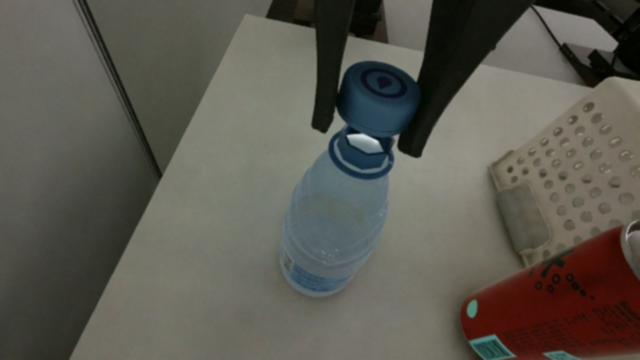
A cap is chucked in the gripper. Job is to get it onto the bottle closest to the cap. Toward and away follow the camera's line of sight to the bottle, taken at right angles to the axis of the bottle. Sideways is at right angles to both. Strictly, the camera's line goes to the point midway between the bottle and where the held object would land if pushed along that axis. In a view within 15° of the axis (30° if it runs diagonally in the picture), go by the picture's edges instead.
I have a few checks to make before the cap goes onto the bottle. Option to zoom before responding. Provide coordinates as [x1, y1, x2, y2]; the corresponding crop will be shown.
[290, 70, 430, 210]
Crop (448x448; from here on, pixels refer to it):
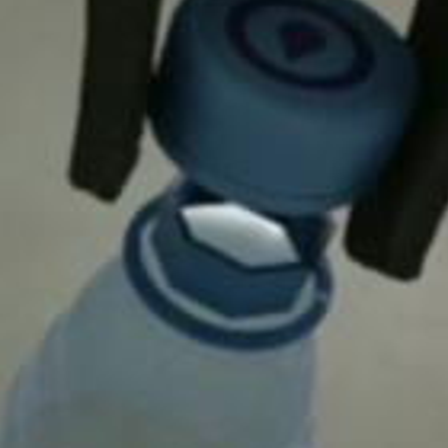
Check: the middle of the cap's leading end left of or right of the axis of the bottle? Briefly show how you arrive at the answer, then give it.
Lower end at [264, 128], bottle at [251, 208]
Gap along the axis ≈ 15.0 mm
Pushed straight on, it lands at [231, 210]
Its miss has a component of 18.3 px left
Scale that way ≈ 7.05 px/mm
Offset = 18.3 / 7.05 = 2.6 mm
Answer: left
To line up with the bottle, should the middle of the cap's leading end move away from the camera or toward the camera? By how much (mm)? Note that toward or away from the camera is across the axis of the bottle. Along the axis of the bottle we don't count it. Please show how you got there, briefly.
Lower end at [264, 128], bottle at [251, 208]
Gap along the axis ≈ 15.0 mm
Pushed straight on, it lands at [231, 210]
Its miss has a component of 8.9 px toward the camera
Scale that way ≈ 4.75 px/mm
Offset = 8.9 / 4.75 = 1.9 mm
Answer: away, 1.9 mm
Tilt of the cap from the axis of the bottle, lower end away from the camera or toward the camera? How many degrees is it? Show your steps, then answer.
If it were straight, the cap would be seen about 53° from end-on
It's seen about 53° from end-on
Its tail end leans 53 - 53 = 0°
Answer: 0°
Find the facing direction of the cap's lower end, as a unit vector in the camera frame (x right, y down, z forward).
[-0.17, 0.58, 0.79]
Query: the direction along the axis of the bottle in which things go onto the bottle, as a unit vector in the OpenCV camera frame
[-0.17, 0.58, 0.79]
